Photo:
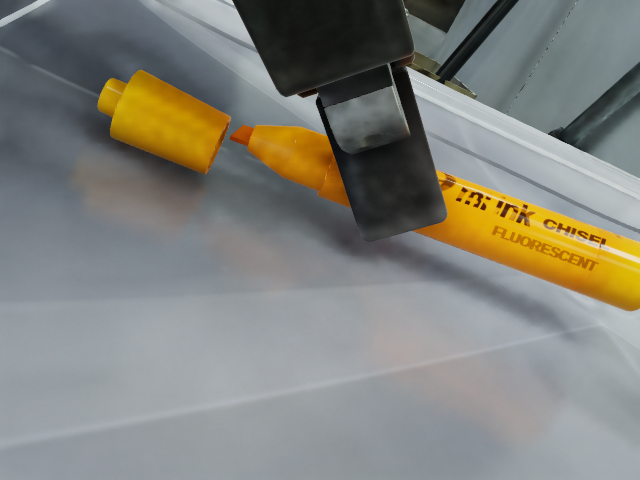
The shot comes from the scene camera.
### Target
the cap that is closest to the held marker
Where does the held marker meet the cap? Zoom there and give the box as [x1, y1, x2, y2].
[150, 60, 340, 250]
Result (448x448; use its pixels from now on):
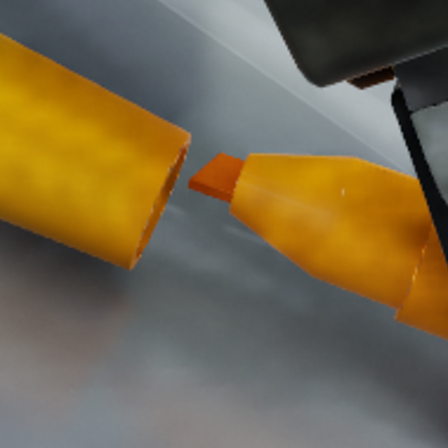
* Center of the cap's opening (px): (161, 202)
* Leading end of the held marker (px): (193, 170)
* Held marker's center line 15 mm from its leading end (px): (323, 218)
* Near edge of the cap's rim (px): (156, 201)
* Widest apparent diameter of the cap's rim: 128 px
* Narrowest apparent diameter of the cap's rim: 9 px
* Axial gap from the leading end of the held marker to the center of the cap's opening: 1.6 mm
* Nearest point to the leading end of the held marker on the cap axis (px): (174, 209)
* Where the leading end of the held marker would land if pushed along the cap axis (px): (180, 164)
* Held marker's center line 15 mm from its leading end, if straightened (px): (319, 229)
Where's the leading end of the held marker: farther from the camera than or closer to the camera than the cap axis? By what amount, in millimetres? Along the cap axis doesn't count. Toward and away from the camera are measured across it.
Unclear from this view: probably between 2.0 mm closer and 13.0 mm farther. I'd look again from closer, or from another side.
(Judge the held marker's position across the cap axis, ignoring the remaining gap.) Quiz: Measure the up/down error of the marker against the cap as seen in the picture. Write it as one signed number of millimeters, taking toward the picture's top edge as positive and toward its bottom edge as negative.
+4.6 mm
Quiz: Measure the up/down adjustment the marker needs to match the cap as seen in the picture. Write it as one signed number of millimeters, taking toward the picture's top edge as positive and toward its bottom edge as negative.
-4.6 mm
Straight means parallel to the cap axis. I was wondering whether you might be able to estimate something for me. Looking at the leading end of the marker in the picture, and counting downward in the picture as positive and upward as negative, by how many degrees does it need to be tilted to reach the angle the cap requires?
-5°
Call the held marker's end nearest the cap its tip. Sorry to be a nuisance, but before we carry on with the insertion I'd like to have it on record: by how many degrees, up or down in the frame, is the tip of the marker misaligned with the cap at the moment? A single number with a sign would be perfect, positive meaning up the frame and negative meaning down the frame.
-5°
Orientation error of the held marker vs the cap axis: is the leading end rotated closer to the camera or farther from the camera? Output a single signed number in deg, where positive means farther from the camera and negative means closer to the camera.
2
